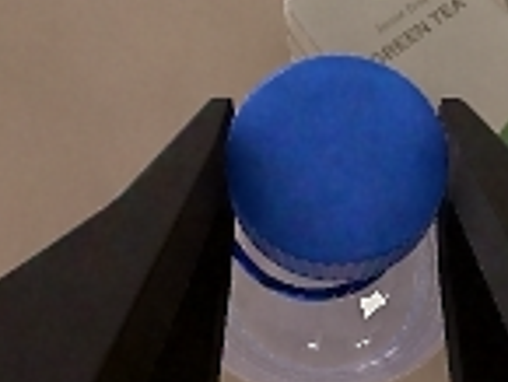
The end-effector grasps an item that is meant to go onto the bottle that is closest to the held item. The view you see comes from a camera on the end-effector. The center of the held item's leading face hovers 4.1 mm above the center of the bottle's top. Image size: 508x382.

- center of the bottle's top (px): (314, 196)
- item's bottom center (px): (335, 179)
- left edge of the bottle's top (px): (224, 194)
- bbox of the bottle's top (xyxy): [226, 113, 402, 282]
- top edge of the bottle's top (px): (314, 111)
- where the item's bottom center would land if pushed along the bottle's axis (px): (335, 184)
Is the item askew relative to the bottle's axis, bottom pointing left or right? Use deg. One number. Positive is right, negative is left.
-1
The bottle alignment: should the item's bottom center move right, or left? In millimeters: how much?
left, 3.0 mm
